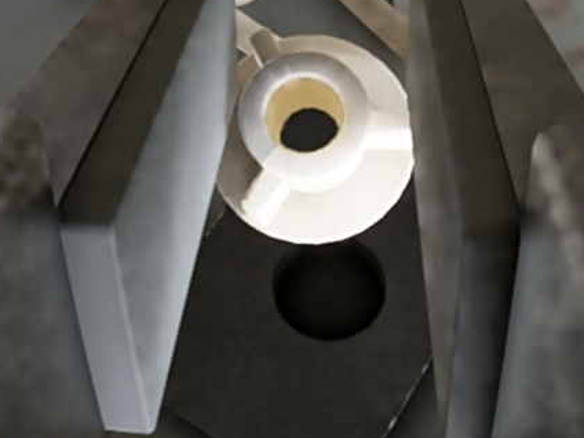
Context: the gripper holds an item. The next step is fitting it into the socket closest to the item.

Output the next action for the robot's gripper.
Swing the item's back end 17° up in the image, pivoting on its lower end. Shift the item 8 mm up in the image. Then guide it straight in.
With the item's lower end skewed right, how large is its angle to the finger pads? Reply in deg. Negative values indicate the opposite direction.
-1
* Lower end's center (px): [310, 139]
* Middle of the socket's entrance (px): [328, 285]
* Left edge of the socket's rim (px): [271, 283]
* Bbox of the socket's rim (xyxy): [271, 232, 386, 340]
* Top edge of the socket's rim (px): [330, 232]
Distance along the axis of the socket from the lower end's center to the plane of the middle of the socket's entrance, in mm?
Hard to tell when looking along the axis: probably 87 to 108 mm. A look from the side would settle it.
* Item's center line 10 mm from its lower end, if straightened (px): [307, 100]
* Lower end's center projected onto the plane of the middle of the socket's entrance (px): [329, 319]
